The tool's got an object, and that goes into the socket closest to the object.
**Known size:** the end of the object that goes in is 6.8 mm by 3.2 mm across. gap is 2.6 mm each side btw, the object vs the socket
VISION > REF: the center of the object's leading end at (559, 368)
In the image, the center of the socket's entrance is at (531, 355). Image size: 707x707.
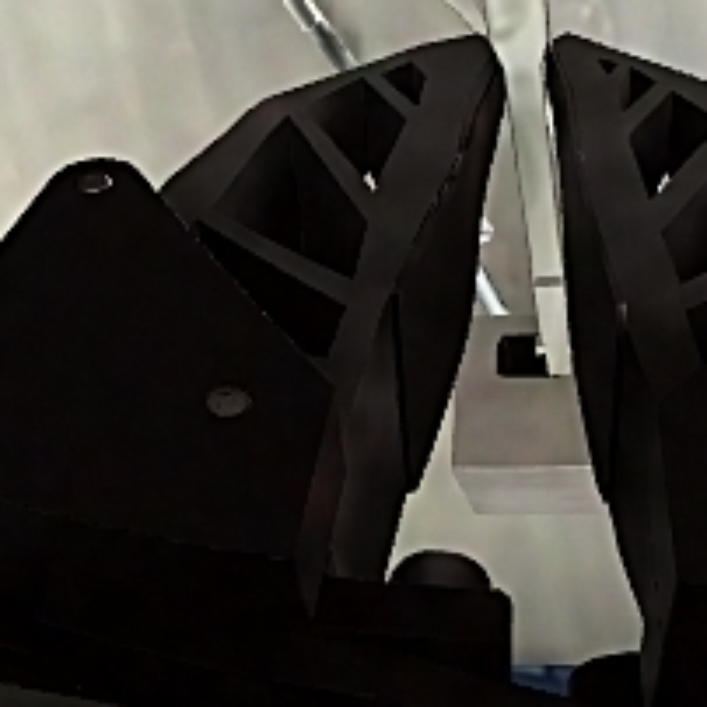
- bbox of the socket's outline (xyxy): [499, 335, 564, 375]
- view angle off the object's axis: 28°
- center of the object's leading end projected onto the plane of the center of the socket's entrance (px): (561, 379)
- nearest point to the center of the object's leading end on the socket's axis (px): (529, 343)

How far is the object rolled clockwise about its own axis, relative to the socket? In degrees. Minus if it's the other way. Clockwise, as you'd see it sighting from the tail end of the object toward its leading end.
-2

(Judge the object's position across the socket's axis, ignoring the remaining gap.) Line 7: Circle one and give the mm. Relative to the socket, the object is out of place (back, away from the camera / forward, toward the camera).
Forward, toward the camera, 6 mm

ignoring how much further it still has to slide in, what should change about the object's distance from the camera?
make it farther

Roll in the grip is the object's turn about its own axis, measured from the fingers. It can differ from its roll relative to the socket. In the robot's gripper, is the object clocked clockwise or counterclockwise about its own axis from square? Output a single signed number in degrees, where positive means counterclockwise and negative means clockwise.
3

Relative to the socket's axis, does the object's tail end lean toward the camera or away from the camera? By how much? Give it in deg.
away, 6°

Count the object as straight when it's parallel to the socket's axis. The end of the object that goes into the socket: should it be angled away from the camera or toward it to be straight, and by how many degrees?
Away from the camera, 6°

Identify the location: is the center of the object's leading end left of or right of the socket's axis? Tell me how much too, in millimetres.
right, 5 mm

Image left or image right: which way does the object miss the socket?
Image right
